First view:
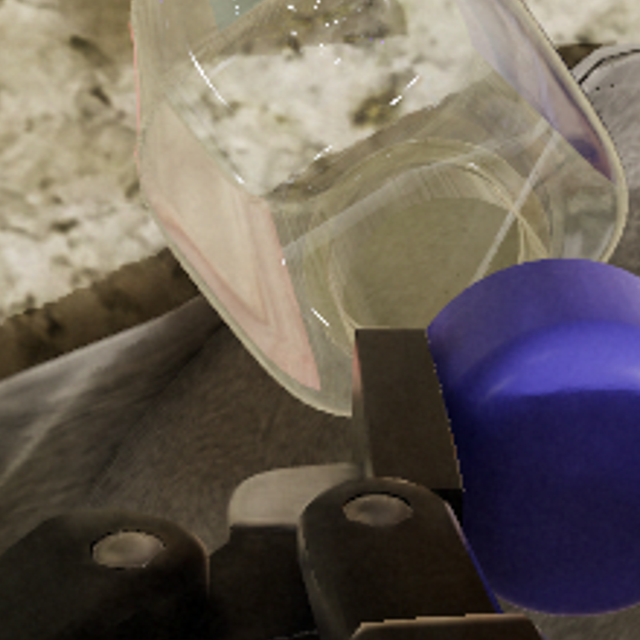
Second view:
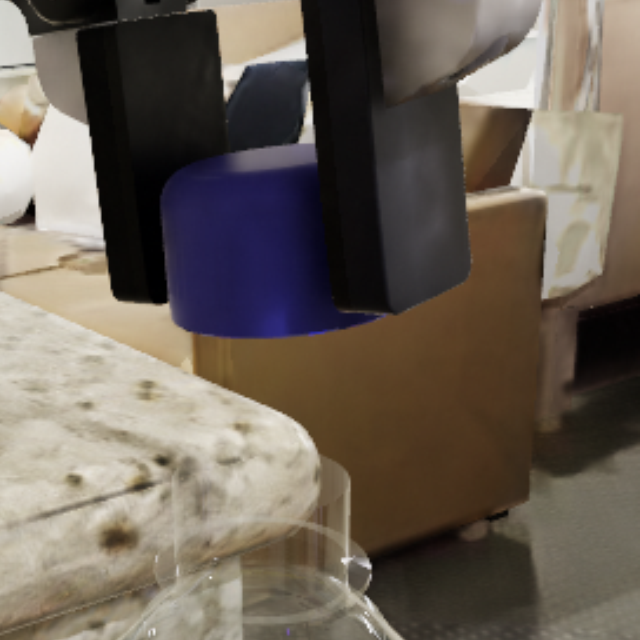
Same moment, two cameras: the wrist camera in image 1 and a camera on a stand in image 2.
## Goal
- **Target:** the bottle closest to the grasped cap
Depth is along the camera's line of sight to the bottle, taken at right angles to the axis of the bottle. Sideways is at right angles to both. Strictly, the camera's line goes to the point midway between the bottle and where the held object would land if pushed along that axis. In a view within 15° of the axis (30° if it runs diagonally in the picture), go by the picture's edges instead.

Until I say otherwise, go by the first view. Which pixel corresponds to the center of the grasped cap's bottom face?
[553, 398]
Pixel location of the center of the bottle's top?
[449, 300]
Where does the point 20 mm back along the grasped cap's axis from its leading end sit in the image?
[590, 490]
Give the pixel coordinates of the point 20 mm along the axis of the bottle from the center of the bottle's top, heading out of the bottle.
[483, 365]
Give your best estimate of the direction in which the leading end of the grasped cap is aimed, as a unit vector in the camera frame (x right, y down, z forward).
[-0.03, -0.32, 0.95]
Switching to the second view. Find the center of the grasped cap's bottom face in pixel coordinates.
[287, 306]
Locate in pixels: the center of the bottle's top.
[259, 477]
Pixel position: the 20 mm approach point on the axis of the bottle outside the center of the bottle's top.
[256, 346]
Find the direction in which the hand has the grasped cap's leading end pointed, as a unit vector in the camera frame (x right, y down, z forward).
[0.14, 0.95, 0.29]
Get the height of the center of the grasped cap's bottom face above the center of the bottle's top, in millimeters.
27 mm
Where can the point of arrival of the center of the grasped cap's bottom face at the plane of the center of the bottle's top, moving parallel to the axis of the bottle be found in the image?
[289, 489]
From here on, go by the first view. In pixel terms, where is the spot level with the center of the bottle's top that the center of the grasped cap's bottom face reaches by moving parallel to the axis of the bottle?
[498, 307]
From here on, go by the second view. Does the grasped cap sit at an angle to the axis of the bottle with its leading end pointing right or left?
Right
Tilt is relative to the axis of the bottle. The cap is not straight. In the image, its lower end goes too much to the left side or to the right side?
right
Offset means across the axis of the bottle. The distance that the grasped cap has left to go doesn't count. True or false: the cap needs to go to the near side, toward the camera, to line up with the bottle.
False
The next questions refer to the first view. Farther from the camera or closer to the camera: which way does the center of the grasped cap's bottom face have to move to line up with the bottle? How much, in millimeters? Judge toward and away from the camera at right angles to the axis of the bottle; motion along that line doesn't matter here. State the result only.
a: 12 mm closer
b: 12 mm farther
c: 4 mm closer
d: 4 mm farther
c
